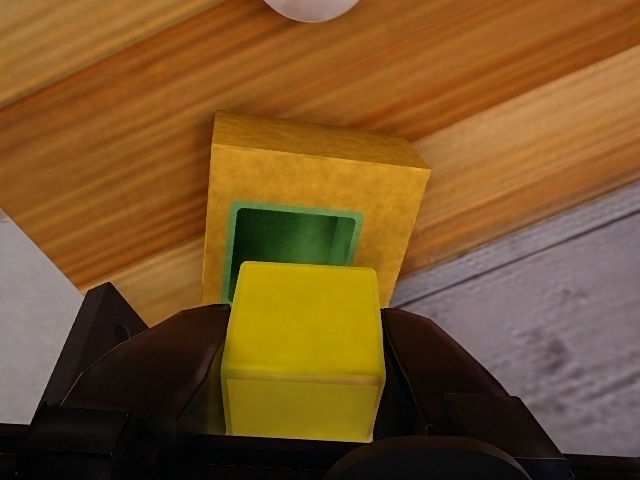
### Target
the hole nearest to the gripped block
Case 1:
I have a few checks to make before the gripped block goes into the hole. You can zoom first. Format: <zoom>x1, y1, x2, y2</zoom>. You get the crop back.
<zoom>110, 110, 460, 460</zoom>
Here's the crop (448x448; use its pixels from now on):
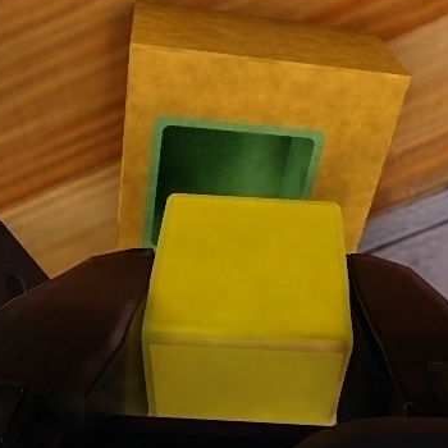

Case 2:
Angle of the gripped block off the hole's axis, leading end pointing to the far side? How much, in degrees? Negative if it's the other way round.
-7

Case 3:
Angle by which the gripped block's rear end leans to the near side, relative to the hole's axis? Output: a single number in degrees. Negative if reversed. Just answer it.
-7

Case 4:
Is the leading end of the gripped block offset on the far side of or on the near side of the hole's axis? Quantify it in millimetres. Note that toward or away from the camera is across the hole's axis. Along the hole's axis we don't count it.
Near side, 2 mm

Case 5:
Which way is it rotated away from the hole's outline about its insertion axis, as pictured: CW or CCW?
CCW

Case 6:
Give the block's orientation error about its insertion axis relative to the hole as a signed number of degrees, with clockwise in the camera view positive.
-7°
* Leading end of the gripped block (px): [251, 249]
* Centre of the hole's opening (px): [230, 194]
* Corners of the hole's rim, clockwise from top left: [163, 124], [316, 138], [287, 253], [150, 245]
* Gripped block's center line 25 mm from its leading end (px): [245, 367]
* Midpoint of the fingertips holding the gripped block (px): [248, 300]
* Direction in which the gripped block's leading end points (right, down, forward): [0.02, -0.64, 0.77]
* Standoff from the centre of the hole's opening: 22 mm
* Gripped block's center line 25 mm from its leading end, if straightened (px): [270, 352]
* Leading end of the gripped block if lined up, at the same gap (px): [241, 259]
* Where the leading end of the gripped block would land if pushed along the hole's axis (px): [239, 185]
